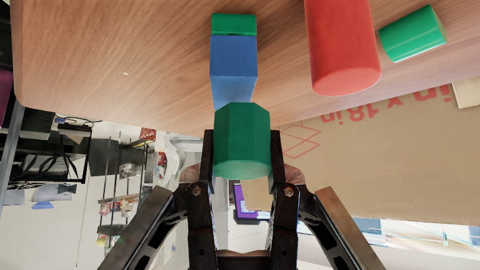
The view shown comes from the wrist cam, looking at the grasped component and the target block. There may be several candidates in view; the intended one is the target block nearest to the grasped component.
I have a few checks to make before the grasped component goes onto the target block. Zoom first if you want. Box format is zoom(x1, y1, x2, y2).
zoom(170, 50, 310, 190)
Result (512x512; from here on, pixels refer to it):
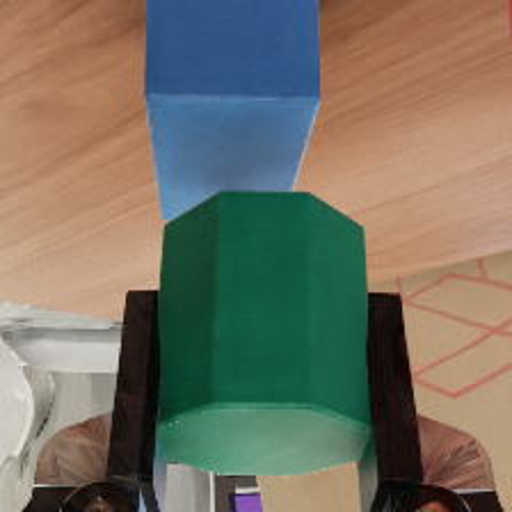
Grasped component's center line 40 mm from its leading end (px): [263, 443]
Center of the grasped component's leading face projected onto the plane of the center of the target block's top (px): [262, 172]
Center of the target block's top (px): [227, 172]
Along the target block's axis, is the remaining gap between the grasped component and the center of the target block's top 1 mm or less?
No
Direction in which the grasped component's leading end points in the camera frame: [0.00, -0.89, 0.46]
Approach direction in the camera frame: [-0.01, -0.97, 0.23]
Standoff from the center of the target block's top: 15.4 mm
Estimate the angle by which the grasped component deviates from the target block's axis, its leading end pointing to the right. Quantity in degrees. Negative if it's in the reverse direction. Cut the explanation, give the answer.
0.9
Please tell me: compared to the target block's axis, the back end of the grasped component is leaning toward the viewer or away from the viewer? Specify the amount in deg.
Toward, 14.3°
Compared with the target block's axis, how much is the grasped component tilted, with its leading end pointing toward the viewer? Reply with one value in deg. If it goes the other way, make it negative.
-14.3
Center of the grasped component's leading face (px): [263, 246]
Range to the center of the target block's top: 16.4 cm
